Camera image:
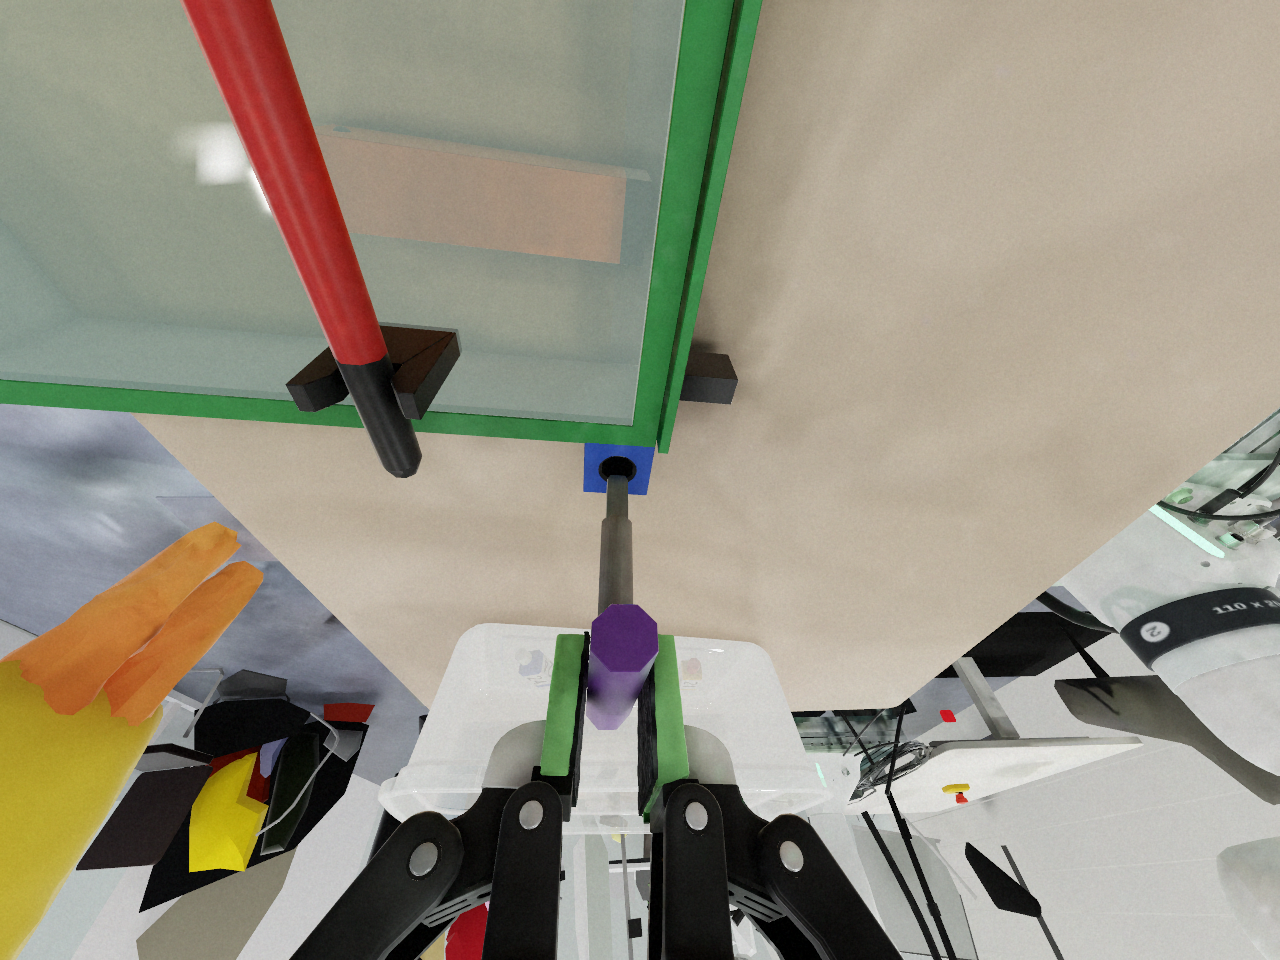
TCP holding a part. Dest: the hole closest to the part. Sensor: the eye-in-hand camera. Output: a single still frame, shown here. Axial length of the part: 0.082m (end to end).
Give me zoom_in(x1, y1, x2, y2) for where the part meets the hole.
zoom_in(550, 410, 680, 540)
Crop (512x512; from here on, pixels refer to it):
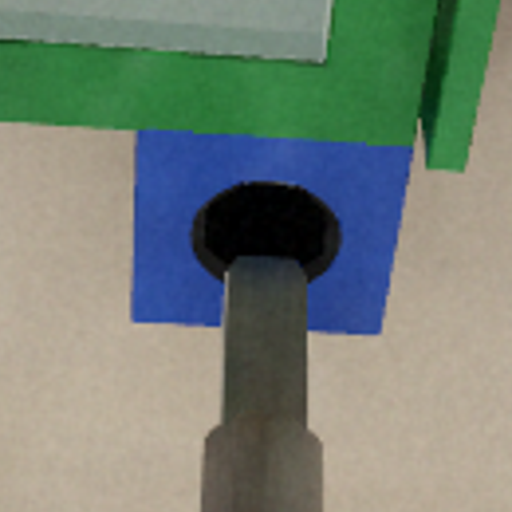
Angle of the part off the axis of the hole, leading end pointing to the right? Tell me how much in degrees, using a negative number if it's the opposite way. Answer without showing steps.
0
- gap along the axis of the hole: 0.0074 m
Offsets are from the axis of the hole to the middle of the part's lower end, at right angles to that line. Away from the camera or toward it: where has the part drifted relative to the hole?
Toward it
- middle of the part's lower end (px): (264, 274)
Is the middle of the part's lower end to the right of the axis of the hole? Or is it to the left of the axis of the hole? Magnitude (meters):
left, 0.0002 m
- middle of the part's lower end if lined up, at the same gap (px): (265, 286)
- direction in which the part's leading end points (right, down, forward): [-0.03, -0.76, 0.64]
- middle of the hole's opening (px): (266, 238)
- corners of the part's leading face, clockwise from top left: (231, 250), (301, 254), (295, 298), (227, 294)
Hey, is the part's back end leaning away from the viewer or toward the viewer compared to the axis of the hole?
away
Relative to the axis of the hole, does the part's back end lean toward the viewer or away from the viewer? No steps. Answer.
away
